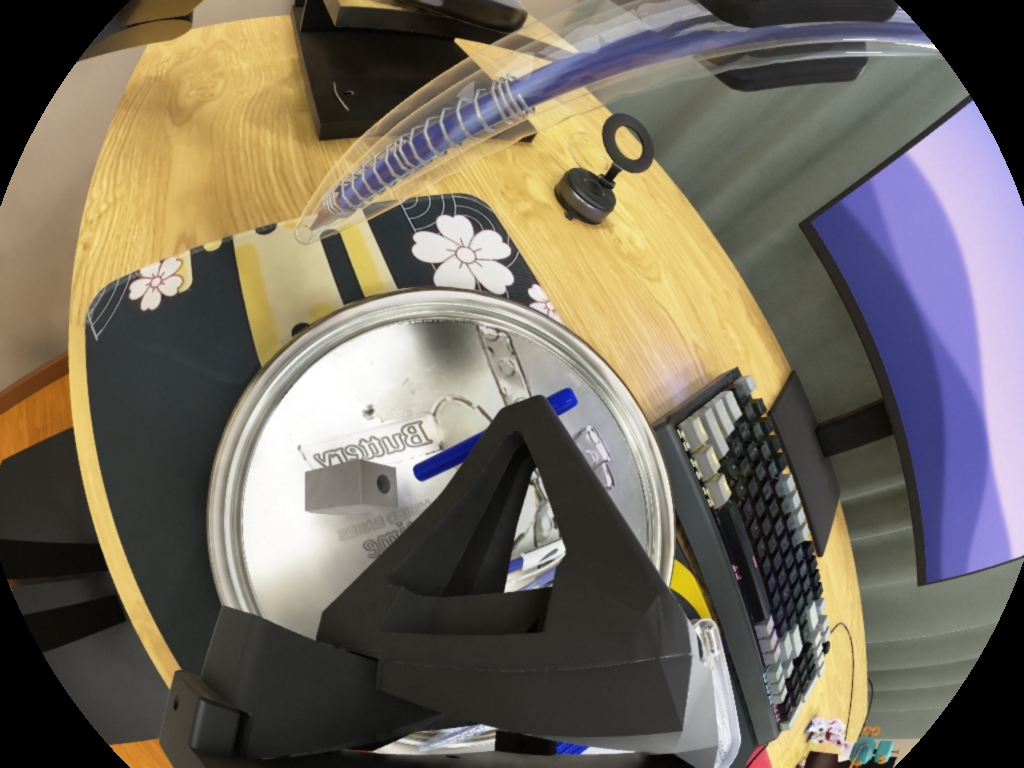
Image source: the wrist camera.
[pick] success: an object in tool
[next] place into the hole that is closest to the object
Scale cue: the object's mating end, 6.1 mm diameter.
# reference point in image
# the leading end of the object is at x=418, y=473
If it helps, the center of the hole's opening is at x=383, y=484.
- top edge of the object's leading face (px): x=414, y=464
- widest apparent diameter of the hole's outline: 20 px
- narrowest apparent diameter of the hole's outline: 13 px
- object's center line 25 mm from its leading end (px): x=482, y=441
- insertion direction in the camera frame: [-0.90, 0.28, 0.32]
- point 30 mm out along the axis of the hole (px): x=452, y=470
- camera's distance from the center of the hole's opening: 13.9 cm
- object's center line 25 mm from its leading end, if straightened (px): x=485, y=459
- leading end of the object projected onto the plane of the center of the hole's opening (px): x=376, y=481
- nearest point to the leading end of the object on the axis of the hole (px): x=425, y=476

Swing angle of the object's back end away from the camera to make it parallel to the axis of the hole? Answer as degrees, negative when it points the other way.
-5.1

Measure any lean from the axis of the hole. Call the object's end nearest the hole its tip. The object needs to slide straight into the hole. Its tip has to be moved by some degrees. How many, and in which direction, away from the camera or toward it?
5.1 degrees, away from the camera.

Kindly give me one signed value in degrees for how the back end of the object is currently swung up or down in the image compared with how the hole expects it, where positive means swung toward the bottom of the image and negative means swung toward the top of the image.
-12.1°

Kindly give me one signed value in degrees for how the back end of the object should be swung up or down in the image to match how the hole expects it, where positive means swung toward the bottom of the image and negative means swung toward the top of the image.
+12.1°

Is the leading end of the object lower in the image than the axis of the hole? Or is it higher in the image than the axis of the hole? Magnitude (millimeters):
1 mm higher

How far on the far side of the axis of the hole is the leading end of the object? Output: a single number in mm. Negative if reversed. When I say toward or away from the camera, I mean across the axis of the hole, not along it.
-3

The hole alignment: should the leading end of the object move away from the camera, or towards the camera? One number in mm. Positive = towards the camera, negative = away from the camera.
-3
